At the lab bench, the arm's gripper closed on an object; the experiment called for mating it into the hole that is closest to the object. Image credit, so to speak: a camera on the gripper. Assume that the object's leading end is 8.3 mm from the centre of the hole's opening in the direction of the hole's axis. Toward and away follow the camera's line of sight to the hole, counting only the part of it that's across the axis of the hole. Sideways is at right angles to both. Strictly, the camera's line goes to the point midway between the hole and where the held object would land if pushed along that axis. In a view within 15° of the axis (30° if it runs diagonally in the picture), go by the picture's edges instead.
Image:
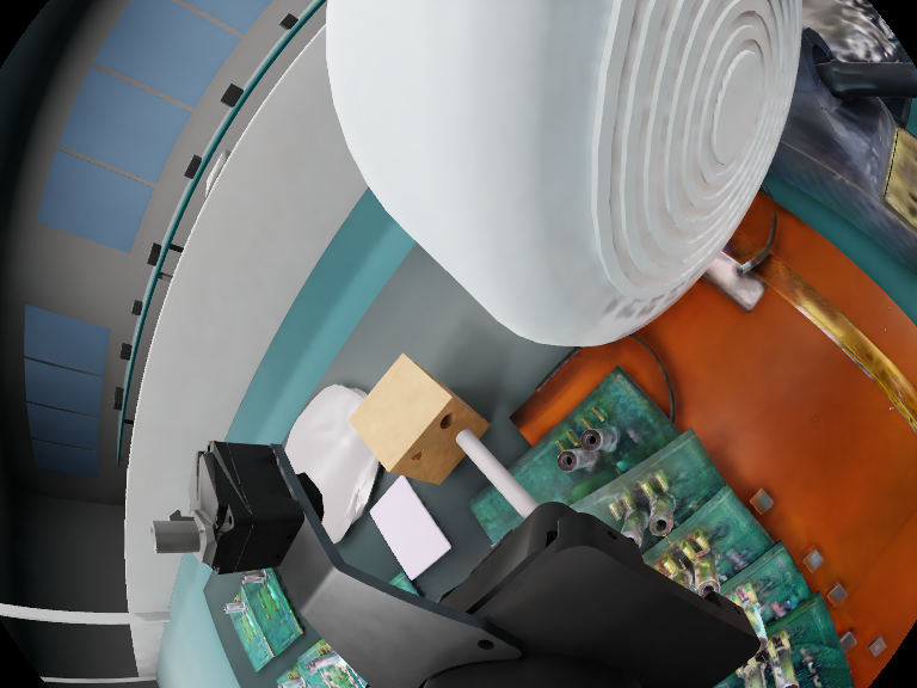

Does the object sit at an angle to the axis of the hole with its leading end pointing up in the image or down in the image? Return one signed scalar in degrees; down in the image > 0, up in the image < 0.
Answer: -5
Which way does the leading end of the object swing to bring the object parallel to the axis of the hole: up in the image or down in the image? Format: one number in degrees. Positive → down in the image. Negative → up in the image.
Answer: 5
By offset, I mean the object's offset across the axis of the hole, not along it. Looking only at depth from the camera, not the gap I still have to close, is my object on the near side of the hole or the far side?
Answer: It's on the far side.
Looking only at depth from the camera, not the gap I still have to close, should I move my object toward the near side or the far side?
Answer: Toward the near side.
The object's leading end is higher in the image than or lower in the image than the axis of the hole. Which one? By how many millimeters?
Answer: lower, 0.4 mm
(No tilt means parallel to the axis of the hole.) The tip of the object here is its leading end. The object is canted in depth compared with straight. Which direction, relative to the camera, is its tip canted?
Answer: Away from the camera
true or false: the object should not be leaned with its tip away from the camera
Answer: true
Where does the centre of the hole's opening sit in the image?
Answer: (448, 420)
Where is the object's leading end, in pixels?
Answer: (462, 435)
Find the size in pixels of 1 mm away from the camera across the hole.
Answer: 0.9
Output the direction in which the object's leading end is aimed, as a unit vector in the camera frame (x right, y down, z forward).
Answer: [-0.56, -0.51, 0.64]
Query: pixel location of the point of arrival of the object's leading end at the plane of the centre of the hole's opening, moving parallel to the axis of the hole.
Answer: (453, 426)
